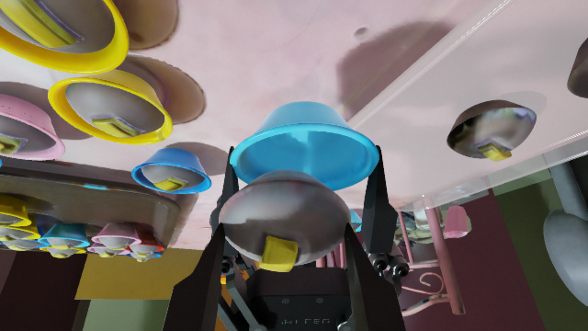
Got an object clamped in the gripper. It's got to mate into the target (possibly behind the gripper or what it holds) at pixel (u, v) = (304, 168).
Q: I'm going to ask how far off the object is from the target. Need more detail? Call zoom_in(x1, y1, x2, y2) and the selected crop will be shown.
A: zoom_in(130, 30, 430, 330)
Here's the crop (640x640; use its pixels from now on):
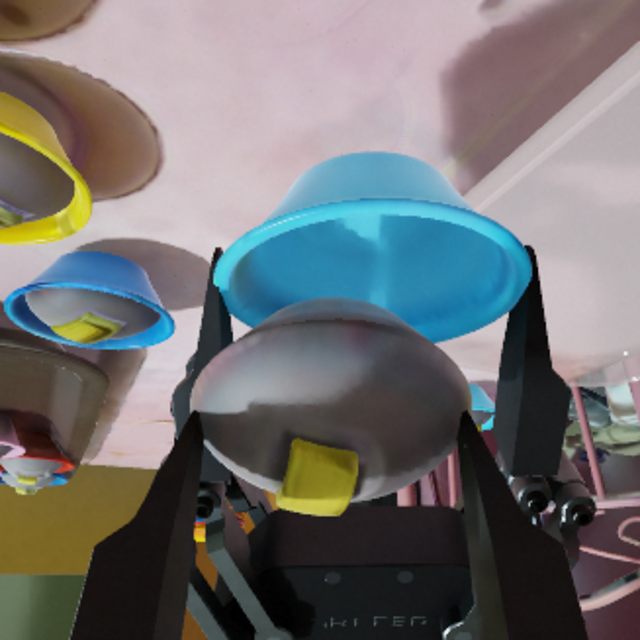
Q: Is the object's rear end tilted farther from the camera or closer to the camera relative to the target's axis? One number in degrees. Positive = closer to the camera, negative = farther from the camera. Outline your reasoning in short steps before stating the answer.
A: If it were straight, the object would be seen about 69° from end-on
It's seen about 49° from end-on
Its rear end leans 69 - 49 = 20° closer to the camera, so its leading end points farther from the camera
Answer: 20
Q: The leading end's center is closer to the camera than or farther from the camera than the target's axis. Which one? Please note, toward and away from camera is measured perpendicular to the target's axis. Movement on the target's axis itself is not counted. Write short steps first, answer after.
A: Leading end at [334, 354], target at [373, 295]
Gap along the axis ≈ 12.6 mm
Pushed straight in, it lands at [334, 308]
Its miss has a component of 12.5 px farther from the camera
Scale that way ≈ 1.72 px/mm
Offset = 12.5 / 1.72 = 7.3 mm
Answer: Farther
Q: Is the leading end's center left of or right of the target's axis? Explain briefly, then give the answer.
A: Leading end at [334, 354], target at [373, 295]
Gap along the axis ≈ 12.6 mm
Pushed straight in, it lands at [334, 308]
Its miss has a component of 39.4 px left
Scale that way ≈ 3.99 px/mm
Offset = 39.4 / 3.99 = 9.9 mm
Answer: Left
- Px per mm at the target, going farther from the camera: 1.8
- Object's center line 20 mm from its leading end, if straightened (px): [334, 436]
